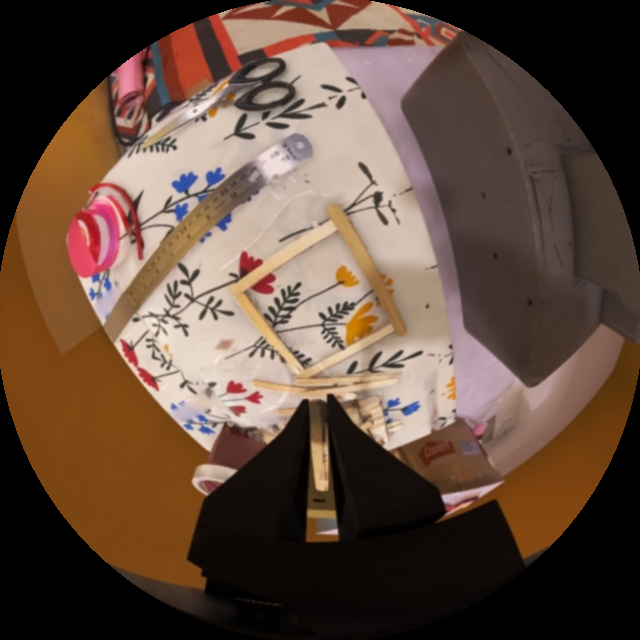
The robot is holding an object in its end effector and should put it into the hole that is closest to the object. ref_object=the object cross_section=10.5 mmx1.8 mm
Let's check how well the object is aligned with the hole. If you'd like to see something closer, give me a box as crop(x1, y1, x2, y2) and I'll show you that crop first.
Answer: crop(250, 440, 350, 540)
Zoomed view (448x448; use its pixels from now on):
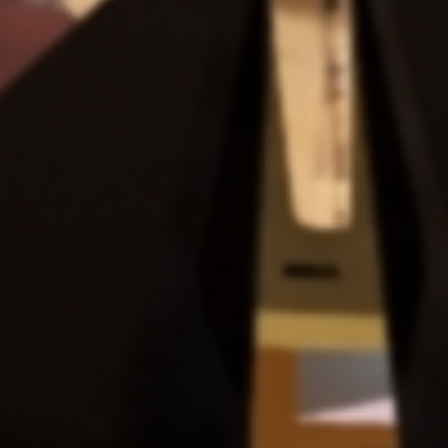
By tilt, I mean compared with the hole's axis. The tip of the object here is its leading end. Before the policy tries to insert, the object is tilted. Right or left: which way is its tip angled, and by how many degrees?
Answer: Right, 7 degrees
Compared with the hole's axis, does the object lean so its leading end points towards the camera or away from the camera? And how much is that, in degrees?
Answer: away, 5 deg
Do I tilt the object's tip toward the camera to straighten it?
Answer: Yes.
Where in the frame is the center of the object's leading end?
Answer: [323, 224]
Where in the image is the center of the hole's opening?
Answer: [311, 271]
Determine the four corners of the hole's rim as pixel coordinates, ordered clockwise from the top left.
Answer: [283, 263], [339, 266], [339, 279], [282, 276]
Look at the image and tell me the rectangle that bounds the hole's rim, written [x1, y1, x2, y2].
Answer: [282, 263, 339, 279]
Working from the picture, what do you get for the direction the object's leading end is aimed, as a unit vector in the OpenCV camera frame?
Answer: [0.02, 0.90, 0.43]
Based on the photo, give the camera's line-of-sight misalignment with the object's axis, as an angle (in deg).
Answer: 21 deg
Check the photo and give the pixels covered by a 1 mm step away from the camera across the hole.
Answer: 3.9
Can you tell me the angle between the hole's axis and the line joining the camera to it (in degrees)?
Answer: 21 deg
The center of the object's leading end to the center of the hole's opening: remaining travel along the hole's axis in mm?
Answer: Can't tell exactly at this size: roughly 21 to 46 mm. A closer look would help.
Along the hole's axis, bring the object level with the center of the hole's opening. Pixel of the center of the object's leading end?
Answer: [304, 272]
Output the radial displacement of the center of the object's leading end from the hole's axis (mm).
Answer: 1.4 mm
